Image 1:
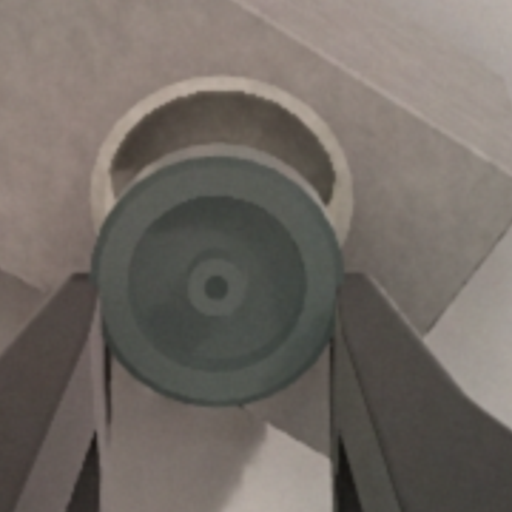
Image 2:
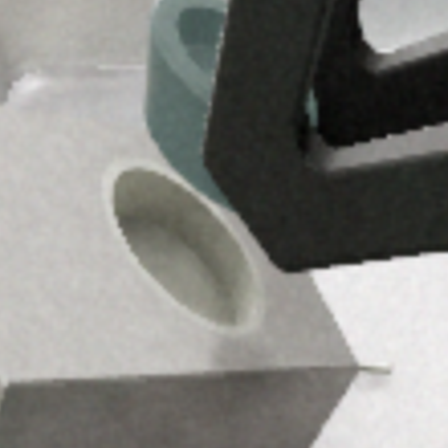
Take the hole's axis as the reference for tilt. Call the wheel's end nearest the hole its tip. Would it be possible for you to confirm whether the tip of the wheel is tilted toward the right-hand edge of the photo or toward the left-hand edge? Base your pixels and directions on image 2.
It is tilted toward the right-hand edge.
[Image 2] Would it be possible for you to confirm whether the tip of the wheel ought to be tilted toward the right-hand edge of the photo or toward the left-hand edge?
It ought to be tilted toward the left-hand edge.
